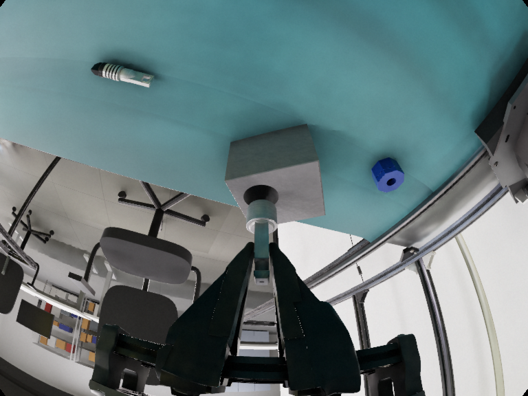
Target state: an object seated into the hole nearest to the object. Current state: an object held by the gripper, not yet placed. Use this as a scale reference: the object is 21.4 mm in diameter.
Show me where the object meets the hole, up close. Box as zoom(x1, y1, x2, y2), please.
zoom(180, 150, 330, 300)
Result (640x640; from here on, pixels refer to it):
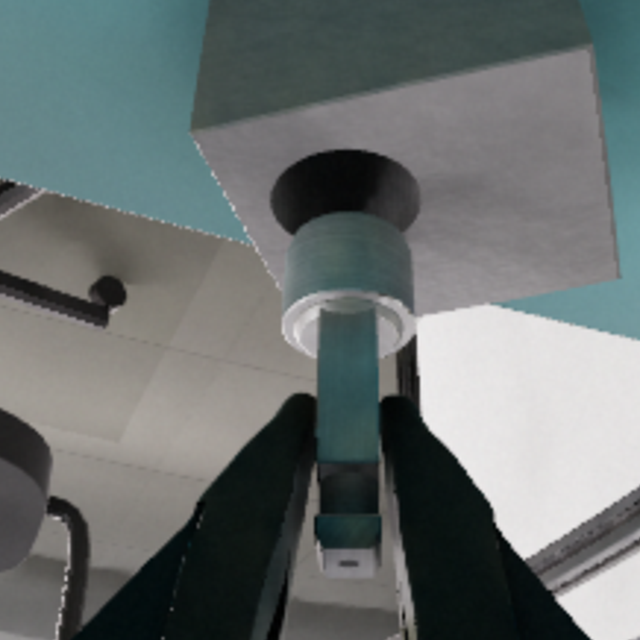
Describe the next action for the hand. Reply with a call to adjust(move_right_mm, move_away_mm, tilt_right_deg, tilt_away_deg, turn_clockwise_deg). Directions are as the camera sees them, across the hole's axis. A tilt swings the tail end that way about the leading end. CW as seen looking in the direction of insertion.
adjust(-0.3, 0.3, 1, -1, 0)
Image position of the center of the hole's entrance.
(346, 202)
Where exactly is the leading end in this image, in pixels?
(348, 247)
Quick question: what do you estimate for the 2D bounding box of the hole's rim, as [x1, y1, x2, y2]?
[270, 149, 422, 250]
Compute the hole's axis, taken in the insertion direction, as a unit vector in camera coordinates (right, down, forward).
[-0.02, -0.75, 0.66]
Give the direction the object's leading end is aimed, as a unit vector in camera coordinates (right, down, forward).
[-0.01, -0.76, 0.65]
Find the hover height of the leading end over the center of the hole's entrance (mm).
10.5 mm
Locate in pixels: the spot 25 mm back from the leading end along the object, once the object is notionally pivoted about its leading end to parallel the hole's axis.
(351, 373)
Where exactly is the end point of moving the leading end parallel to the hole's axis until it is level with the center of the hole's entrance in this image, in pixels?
(347, 201)
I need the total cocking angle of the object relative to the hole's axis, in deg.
1°
